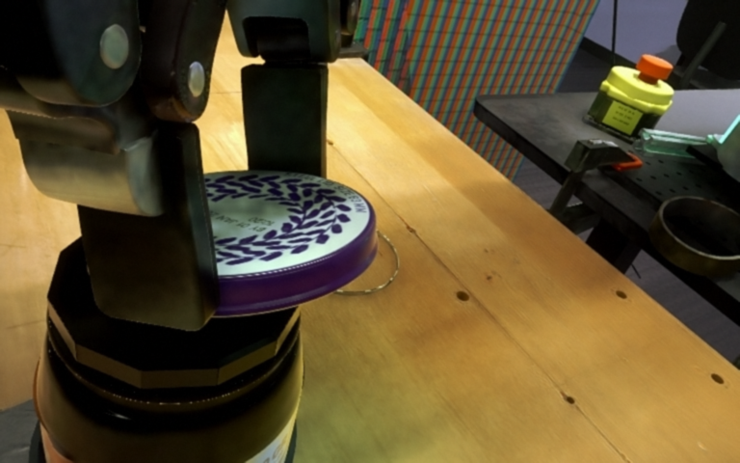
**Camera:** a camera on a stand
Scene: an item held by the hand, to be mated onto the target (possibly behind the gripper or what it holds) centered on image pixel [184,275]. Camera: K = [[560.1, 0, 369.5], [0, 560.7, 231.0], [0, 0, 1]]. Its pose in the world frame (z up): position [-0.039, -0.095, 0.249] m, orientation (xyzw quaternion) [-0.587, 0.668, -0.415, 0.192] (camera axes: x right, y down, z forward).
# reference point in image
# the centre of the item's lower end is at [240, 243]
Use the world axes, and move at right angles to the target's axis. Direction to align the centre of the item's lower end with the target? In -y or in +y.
+y

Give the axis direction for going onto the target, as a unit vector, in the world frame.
[0.00, 0.00, -1.00]

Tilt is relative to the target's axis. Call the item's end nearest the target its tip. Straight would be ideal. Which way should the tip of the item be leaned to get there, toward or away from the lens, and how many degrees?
Away from the lens, 15°

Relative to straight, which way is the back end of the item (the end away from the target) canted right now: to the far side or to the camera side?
Far side

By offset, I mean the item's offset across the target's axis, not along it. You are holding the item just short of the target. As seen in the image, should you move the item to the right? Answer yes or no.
No

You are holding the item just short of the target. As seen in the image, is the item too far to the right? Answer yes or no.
Yes

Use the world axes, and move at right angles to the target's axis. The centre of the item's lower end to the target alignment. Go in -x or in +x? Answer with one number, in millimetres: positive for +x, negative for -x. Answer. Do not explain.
0.9

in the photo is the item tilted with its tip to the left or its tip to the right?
right

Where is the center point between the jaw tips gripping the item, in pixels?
[238, 261]

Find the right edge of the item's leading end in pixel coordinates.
[375, 233]

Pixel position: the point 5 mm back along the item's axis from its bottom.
[239, 224]

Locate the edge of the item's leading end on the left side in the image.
[91, 253]

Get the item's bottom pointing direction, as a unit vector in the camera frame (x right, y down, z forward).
[-0.02, 0.91, 0.40]

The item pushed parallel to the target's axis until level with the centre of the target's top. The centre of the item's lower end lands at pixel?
[236, 278]
